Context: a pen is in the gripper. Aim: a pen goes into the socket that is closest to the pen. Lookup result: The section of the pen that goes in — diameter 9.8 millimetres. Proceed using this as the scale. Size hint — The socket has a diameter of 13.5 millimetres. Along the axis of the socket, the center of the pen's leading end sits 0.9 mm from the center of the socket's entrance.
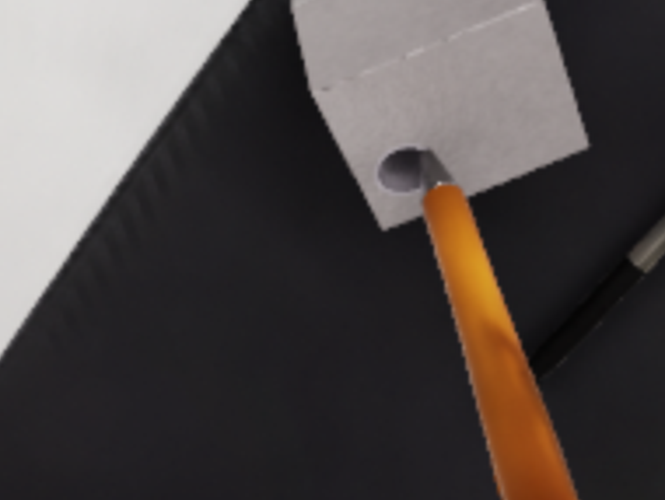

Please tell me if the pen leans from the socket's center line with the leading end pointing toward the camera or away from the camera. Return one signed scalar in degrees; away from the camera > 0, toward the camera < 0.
1
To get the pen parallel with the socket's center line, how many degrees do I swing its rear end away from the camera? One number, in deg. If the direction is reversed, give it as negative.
1
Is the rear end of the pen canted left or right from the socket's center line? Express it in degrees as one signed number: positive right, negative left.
-1
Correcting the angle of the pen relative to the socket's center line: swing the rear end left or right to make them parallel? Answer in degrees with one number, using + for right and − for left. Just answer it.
1
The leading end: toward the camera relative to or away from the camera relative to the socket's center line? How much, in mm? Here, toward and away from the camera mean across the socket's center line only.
toward, 4.2 mm
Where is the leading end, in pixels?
(427, 151)
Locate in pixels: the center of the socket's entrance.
(406, 170)
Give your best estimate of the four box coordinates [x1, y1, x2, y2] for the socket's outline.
[378, 147, 433, 192]
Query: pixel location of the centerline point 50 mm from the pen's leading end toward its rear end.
(476, 304)
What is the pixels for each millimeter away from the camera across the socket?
3.2
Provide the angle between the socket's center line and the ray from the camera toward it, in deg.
41°
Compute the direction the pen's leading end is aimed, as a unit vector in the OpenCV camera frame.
[-0.16, -0.57, 0.81]
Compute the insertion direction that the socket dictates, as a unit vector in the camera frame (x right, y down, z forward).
[-0.18, -0.58, 0.80]
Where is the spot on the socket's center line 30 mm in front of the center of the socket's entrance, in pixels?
(434, 258)
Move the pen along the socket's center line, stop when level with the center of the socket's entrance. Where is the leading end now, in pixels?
(426, 149)
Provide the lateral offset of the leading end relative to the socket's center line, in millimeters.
7.4 mm
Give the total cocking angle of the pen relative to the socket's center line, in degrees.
1°
